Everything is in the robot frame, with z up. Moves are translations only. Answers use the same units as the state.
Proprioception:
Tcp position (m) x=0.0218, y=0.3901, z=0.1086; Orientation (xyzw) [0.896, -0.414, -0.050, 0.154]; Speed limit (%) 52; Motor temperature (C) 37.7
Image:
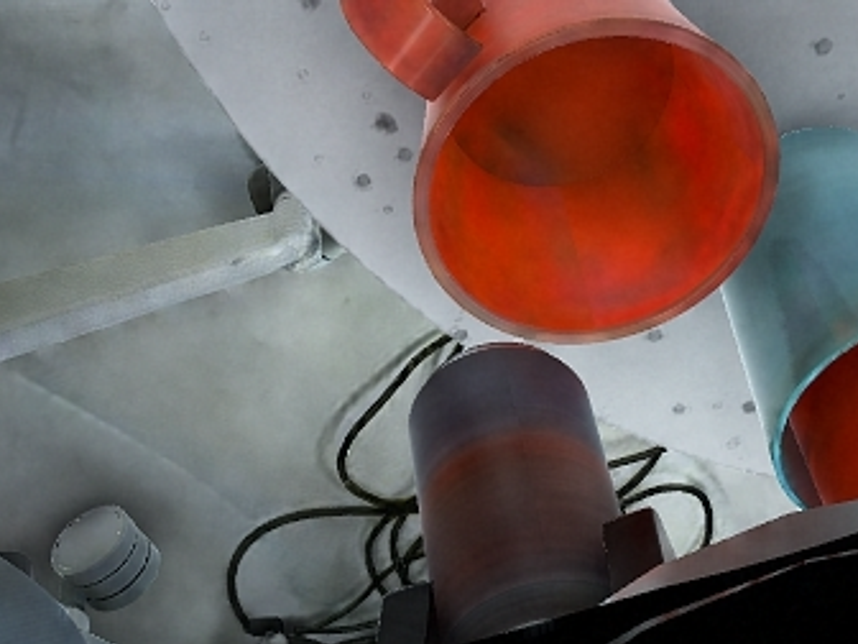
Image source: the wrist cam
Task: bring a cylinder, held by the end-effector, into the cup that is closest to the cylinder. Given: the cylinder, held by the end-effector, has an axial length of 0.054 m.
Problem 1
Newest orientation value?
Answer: [0.896, -0.414, -0.050, 0.154]
